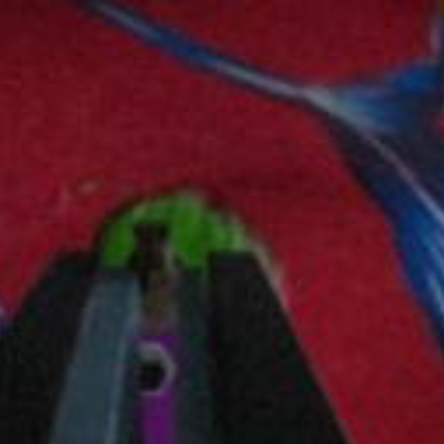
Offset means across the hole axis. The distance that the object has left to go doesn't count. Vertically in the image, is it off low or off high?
High

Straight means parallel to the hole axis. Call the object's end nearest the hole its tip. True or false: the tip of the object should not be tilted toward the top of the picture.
False

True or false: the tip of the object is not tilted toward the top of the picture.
True

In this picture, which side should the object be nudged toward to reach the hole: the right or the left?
It should be nudged toward the left.
